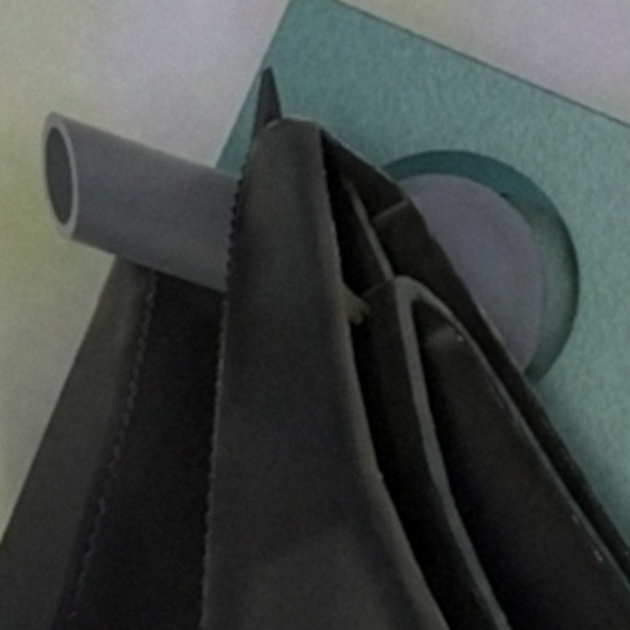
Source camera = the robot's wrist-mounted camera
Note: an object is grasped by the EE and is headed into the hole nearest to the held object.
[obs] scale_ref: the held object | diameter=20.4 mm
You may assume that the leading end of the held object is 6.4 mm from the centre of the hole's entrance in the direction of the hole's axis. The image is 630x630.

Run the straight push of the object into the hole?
Not yet. Swing the object's tail end 16° to the right and 6° toward the bottom of the picture, pivoting on its leading end. Shift the object 1.6 mm toward the top of the picture. Then guide it straight in.

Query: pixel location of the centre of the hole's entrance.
(442, 285)

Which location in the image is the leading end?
(428, 301)

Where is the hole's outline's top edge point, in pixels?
(442, 149)

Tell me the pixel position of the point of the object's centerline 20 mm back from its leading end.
(303, 258)

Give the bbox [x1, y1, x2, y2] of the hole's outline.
[310, 149, 579, 422]

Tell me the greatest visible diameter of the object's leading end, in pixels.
252

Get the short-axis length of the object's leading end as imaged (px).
223

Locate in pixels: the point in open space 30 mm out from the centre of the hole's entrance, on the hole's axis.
(368, 257)

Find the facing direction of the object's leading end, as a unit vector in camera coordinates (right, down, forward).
[0.49, 0.10, 0.87]

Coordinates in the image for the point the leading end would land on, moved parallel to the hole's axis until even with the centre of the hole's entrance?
(441, 305)

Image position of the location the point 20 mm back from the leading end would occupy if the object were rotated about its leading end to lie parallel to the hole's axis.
(379, 286)
